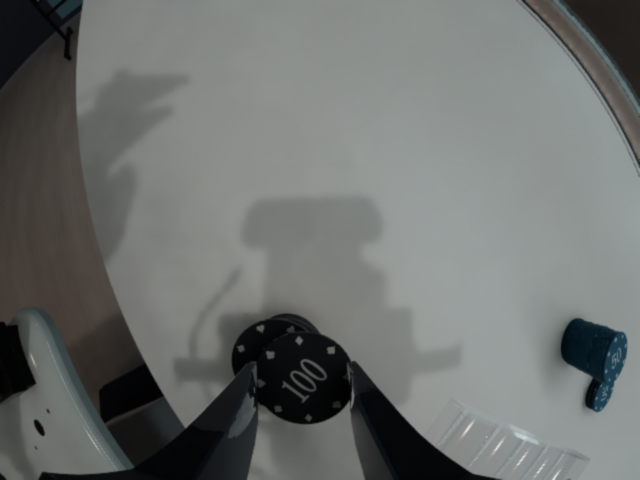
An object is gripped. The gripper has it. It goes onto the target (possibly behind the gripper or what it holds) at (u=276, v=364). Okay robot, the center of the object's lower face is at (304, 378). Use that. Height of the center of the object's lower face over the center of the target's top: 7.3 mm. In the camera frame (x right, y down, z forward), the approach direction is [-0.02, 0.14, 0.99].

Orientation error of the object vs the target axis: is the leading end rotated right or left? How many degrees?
Right, 1 deg
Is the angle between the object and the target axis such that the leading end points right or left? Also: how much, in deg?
Right, 1 deg
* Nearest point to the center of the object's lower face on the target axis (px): (274, 370)
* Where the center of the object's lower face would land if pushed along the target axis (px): (304, 372)
